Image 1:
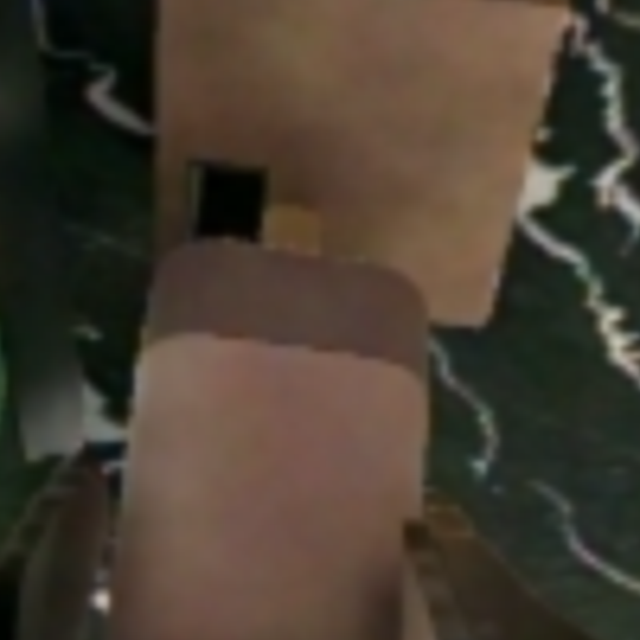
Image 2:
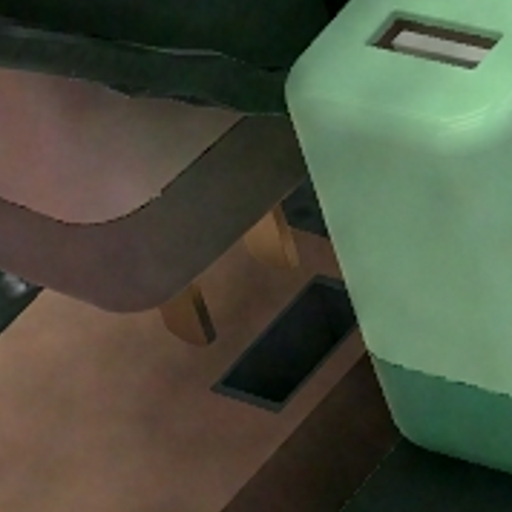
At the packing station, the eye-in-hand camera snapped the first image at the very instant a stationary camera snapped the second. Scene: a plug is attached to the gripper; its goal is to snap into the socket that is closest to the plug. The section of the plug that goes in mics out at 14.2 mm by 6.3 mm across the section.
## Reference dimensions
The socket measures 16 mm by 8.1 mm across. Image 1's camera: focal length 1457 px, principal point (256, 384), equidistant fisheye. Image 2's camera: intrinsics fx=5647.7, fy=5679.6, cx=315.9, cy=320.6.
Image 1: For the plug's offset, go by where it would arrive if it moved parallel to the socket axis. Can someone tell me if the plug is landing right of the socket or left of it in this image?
It's landing right of it.

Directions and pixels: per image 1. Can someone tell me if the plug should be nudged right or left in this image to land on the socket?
It should be nudged left.

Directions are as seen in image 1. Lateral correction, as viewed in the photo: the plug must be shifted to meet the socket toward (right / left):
Left

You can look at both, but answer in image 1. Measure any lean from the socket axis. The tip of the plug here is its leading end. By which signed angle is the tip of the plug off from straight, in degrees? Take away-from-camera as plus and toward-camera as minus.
-2°

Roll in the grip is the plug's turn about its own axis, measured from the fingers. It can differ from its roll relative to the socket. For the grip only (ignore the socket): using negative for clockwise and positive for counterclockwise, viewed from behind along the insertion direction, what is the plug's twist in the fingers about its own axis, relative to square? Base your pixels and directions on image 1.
-6°

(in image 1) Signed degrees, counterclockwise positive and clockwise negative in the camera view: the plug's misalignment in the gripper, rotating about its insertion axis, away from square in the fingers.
-6°

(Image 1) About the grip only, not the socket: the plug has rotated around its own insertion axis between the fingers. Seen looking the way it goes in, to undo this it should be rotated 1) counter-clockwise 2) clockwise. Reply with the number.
1

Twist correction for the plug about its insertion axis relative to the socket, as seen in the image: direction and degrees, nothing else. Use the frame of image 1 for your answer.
counterclockwise 4°
